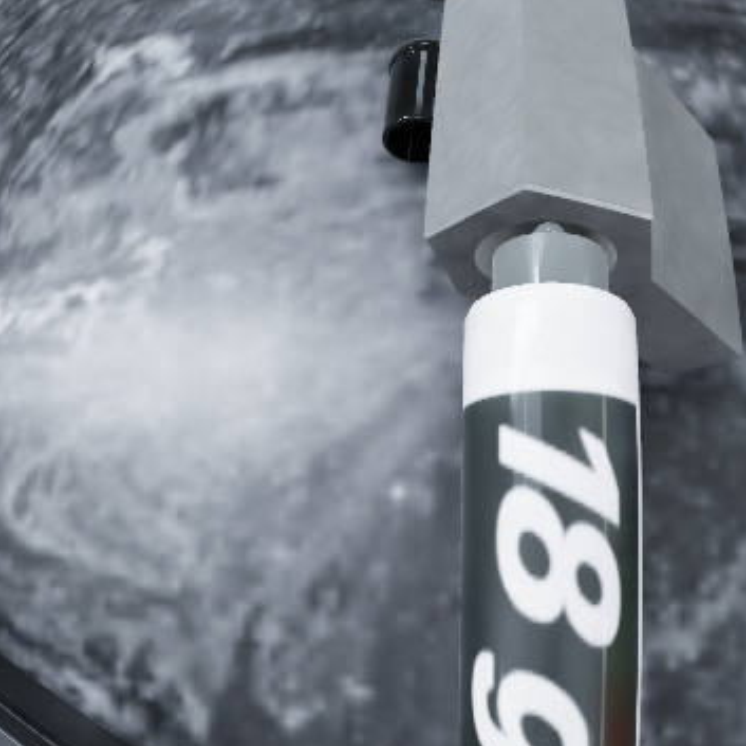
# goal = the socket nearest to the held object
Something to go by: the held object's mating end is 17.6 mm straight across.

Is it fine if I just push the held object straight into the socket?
Not yet. Swing the held object's tail end 3° toward the viewer, pivoting on its leading end. Move the held object 14.1 mm away from the viewer. Then slide it straight in.
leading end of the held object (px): (548, 224)
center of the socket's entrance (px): (545, 259)
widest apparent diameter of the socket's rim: 142 px
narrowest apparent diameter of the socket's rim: 71 px
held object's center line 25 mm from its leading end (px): (551, 445)
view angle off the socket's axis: 59°
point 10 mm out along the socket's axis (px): (546, 327)
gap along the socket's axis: 3.9 mm
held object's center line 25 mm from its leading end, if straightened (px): (551, 442)
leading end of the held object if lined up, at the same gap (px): (546, 284)
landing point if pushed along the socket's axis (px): (548, 197)
